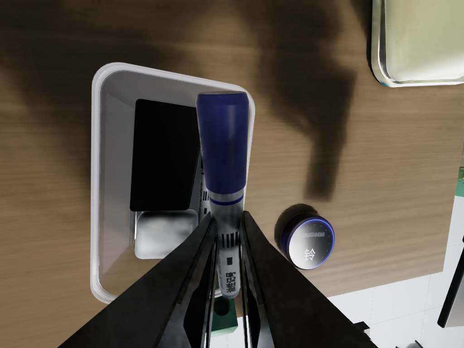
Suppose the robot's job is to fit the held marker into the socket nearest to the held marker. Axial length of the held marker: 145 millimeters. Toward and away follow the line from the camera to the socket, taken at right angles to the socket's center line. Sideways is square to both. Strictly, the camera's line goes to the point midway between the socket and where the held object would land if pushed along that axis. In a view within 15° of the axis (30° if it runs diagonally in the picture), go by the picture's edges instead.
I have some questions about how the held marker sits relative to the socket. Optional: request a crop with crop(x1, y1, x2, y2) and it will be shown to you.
crop(170, 210, 280, 320)
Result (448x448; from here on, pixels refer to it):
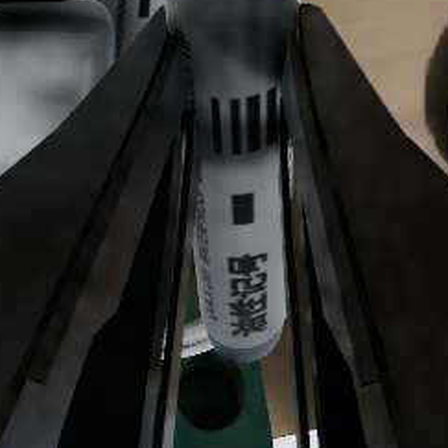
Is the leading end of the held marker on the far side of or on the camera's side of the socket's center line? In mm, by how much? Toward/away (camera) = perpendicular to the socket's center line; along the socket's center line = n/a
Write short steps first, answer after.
Leading end at (244,324), socket at (211,389)
Gap along the axis ≈ 53.3 mm
Pushed straight in, it lands at (208,405)
Its miss has a component of 14.7 px towards the camera
Scale that way ≈ 4.78 px/mm
Offset = 14.7 / 4.78 = 3.1 mm
=> 3.1 mm to the camera's side
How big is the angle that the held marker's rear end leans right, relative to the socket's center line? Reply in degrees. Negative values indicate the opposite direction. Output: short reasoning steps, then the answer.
Leading end at (244,324)
50 mm back along its center line: (237,174)
If it were straight, that would be at (298,204)
The difference has a component of 68.8 px left
At about 6.41 px/mm, that's 68.8 / 6.41 = 10.7 mm
Its rear end leans asin(10.7 / 50) = 12° that way, so its leading end points right
=> -12
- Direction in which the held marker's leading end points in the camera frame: [0.02, 0.86, 0.52]
